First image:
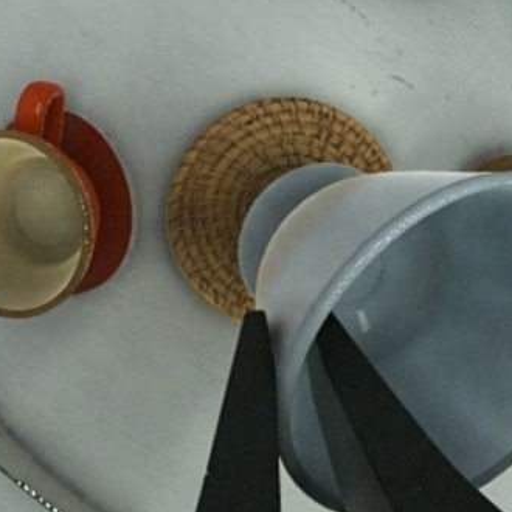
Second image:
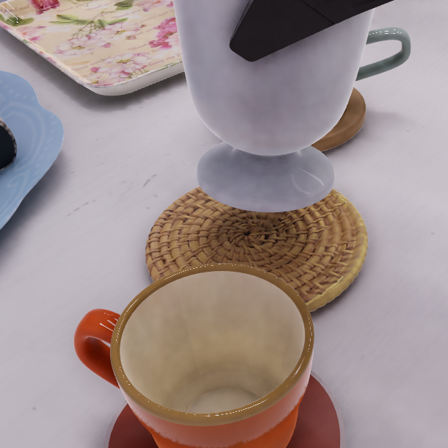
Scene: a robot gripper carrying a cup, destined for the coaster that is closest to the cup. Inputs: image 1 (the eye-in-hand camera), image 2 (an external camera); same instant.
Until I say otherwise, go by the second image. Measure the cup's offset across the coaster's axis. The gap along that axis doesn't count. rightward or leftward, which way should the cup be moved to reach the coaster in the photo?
leftward
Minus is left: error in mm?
7 mm
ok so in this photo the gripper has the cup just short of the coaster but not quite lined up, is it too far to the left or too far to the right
too far to the right
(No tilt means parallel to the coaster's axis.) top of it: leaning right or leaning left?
right
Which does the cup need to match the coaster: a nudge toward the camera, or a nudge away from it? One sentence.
It needs a nudge toward the camera.
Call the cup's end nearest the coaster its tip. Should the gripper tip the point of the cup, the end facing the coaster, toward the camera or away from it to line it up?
Away from it
